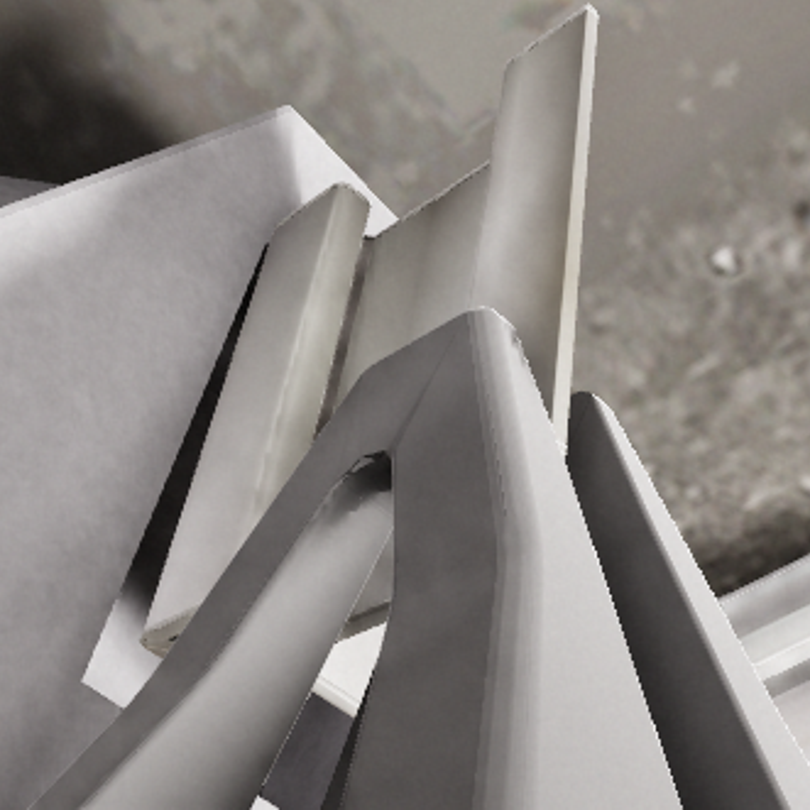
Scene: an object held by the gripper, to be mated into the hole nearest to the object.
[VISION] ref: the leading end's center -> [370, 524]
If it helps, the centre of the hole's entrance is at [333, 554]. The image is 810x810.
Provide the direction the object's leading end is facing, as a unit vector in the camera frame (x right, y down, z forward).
[-0.70, 0.41, 0.58]
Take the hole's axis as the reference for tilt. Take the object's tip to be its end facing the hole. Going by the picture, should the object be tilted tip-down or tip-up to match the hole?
tip-up
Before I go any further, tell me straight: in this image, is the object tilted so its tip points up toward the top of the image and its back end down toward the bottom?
No
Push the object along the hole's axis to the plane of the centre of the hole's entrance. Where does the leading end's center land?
[329, 534]
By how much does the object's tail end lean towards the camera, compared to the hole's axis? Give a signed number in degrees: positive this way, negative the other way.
-0.5
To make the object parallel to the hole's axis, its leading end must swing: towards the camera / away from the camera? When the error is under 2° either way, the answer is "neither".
neither
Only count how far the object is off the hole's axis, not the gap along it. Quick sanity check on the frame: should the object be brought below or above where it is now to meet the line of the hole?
Below
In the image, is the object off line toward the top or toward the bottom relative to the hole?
Toward the top
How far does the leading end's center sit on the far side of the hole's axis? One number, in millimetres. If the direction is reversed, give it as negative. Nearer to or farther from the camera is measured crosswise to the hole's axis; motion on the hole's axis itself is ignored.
0.1
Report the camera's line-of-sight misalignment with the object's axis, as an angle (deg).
50.6
